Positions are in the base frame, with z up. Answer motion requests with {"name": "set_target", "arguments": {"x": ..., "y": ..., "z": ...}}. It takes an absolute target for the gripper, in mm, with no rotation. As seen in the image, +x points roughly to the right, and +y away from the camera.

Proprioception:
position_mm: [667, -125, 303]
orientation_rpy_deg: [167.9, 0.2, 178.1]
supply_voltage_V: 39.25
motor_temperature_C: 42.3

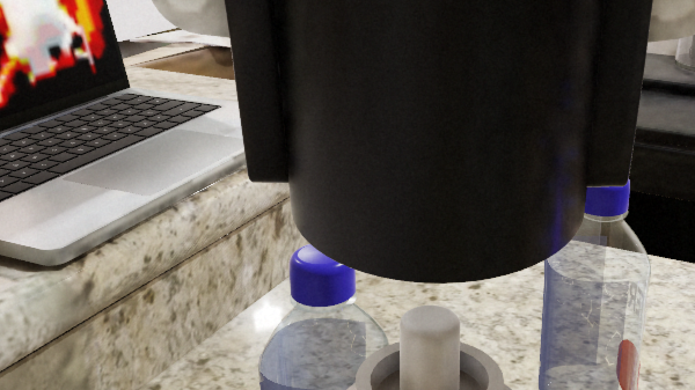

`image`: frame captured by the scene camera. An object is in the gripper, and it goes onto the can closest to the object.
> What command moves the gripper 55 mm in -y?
{"name": "set_target", "arguments": {"x": 667, "y": -180, "z": 303}}

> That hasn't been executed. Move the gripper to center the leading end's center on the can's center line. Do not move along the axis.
{"name": "set_target", "arguments": {"x": 666, "y": -119, "z": 303}}
